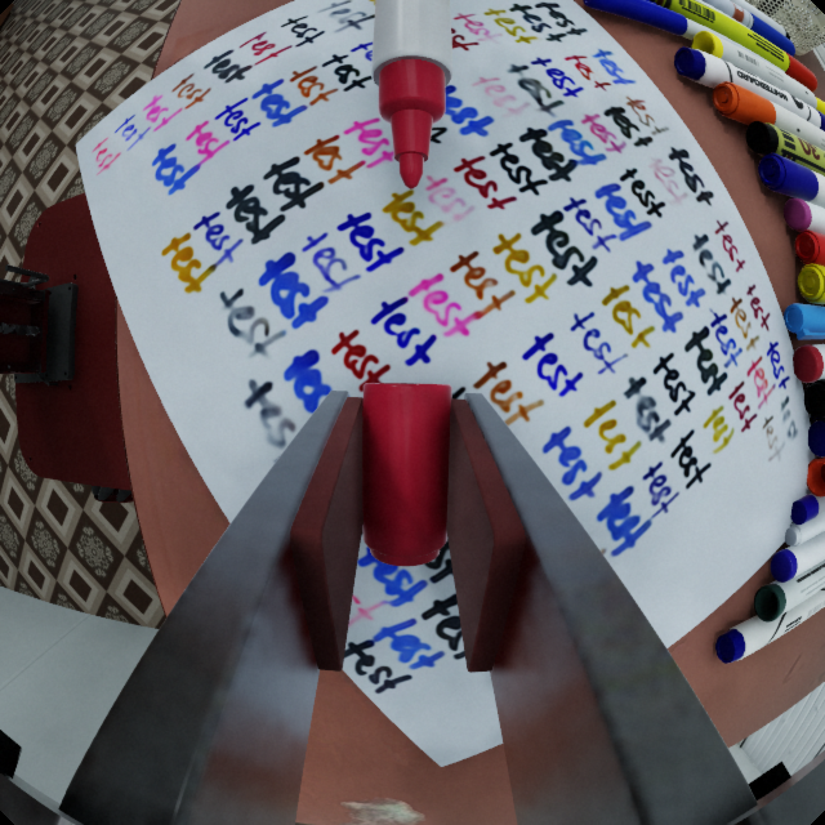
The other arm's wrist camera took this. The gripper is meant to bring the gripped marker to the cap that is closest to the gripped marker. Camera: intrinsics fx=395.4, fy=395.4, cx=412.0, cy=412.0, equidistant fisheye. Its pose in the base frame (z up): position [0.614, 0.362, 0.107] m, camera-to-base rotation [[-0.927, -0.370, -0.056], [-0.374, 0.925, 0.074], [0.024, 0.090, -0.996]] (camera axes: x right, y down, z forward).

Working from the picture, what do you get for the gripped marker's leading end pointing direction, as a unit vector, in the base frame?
[-0.37, 0.92, -0.13]
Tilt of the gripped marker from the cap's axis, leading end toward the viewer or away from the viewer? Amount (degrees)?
Away, 8°
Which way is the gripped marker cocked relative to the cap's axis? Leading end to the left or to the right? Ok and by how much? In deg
Right, 1°
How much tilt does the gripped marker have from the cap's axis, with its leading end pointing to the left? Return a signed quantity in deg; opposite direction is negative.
-1
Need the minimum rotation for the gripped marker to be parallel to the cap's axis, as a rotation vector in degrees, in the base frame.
[7, 3, -1]
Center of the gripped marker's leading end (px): (411,189)
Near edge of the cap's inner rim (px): (407,384)
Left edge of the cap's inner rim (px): (369,383)
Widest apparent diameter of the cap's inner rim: 76 px
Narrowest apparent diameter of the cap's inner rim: 1 px
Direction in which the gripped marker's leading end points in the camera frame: [-0.01, 0.98, 0.22]
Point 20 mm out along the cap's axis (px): (409,277)
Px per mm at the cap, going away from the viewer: 0.1
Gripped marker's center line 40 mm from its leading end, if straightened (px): (414,49)
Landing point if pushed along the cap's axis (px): (407,383)
